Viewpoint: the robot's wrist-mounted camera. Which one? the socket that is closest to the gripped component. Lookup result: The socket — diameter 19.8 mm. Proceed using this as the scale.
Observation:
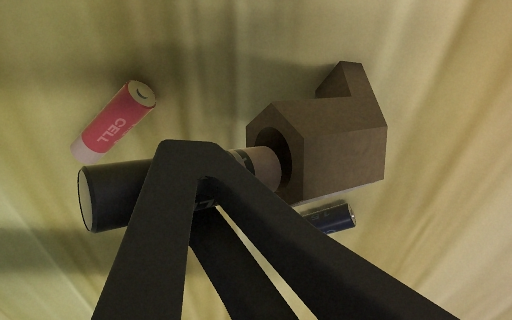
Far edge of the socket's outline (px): (254, 163)
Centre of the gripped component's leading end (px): (269, 169)
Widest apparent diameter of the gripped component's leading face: 46 px
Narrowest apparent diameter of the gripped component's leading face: 29 px
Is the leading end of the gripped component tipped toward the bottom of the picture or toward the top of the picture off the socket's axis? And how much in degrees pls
1 deg down
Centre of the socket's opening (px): (271, 159)
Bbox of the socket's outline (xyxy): [254, 126, 292, 191]
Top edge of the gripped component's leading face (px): (265, 146)
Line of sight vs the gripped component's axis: 50 deg
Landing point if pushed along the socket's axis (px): (272, 168)
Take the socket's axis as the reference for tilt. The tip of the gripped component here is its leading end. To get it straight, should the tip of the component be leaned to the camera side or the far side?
Lean it 6° to the camera side.
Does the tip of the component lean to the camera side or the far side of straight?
It leans to the far side, by 6°.
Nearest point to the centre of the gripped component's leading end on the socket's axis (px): (267, 160)
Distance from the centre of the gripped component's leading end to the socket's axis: 3 mm
